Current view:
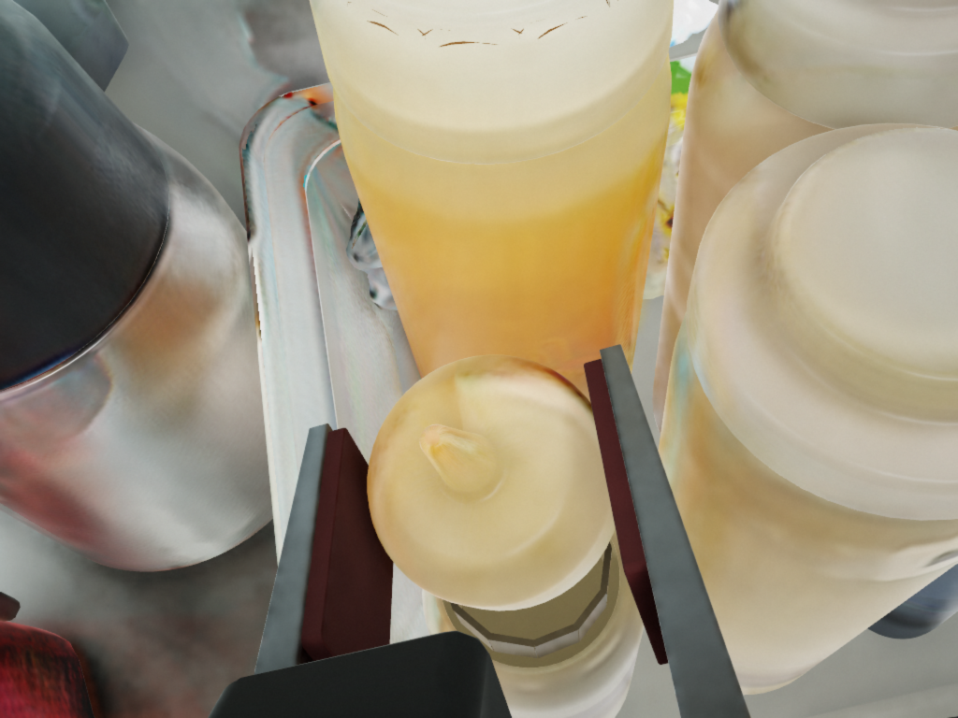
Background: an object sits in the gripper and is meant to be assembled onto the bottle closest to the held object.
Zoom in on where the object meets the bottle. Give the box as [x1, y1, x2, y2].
[270, 258, 730, 718]
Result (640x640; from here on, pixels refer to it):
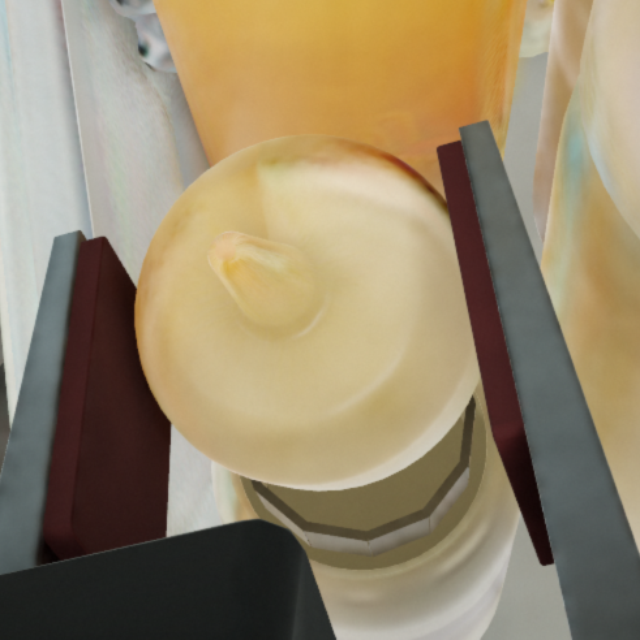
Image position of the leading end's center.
x=325, y=319
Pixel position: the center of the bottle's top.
x=353, y=416
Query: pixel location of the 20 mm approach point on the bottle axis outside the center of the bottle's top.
x=343, y=376
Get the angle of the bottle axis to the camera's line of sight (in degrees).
15.9 degrees
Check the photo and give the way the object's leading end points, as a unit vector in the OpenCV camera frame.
[0.26, 0.30, 0.92]
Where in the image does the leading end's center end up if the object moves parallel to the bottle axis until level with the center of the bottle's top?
x=346, y=397
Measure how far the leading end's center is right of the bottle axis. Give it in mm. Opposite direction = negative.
-0.4
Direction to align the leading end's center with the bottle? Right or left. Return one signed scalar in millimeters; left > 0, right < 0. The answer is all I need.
-0.4
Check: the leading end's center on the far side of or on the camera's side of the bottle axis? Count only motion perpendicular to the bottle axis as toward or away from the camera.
far side
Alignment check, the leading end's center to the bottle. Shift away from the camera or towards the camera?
towards
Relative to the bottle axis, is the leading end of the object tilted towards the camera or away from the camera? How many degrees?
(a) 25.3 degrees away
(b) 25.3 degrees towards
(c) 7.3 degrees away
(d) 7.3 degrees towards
c
